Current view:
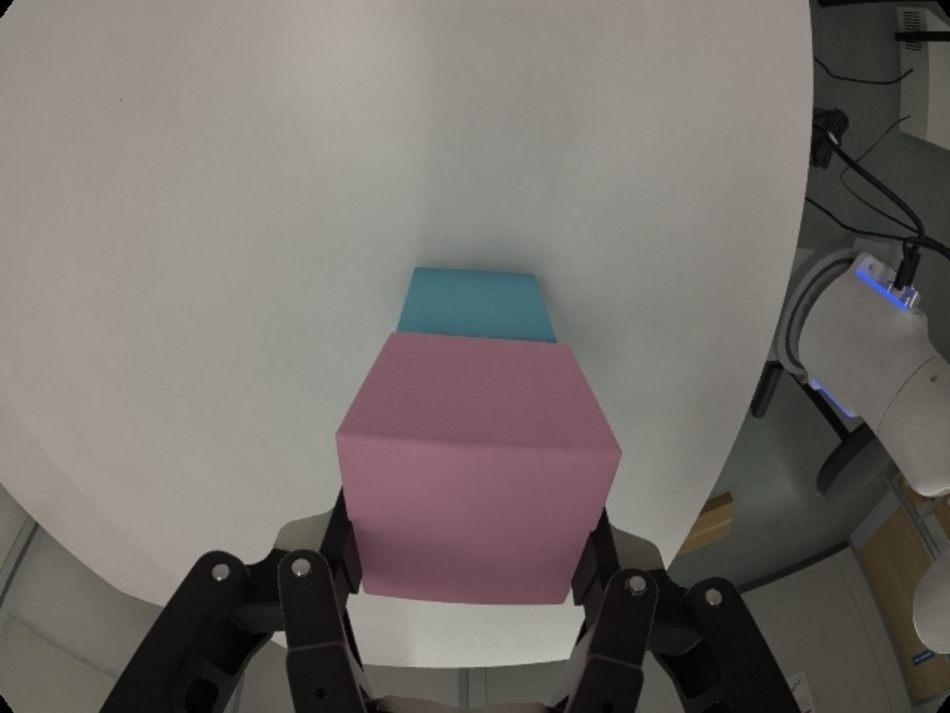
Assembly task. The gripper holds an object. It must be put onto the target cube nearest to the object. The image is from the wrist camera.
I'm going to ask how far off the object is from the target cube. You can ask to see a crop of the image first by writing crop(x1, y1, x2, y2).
crop(250, 220, 680, 650)
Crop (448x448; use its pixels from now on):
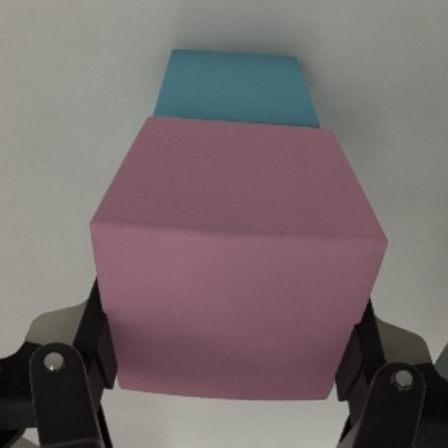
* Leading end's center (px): (233, 201)
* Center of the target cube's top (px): (231, 185)
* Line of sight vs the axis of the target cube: 42 degrees
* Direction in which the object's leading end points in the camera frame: [0.01, -0.41, 0.91]
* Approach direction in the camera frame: [-0.01, -0.58, 0.81]

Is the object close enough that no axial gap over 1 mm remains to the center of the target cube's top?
No
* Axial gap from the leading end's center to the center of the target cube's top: 15.6 mm
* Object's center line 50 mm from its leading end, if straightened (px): (235, 328)
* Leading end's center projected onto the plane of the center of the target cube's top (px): (233, 173)

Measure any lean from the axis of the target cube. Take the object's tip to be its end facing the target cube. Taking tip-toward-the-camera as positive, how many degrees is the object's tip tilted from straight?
-12 degrees

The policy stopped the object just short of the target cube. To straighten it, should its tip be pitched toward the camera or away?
Its tip should be pitched toward the camera.

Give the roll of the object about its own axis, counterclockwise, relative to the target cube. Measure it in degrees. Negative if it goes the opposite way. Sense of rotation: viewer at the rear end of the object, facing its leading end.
0

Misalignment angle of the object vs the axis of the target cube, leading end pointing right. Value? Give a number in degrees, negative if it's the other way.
+1

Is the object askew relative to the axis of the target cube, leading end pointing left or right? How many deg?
Right, 1 degree

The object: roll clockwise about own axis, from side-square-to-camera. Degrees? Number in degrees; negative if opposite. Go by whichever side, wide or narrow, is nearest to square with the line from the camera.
+3

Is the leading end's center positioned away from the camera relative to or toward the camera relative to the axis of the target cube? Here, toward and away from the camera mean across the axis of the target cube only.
Toward

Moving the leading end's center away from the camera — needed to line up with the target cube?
Yes
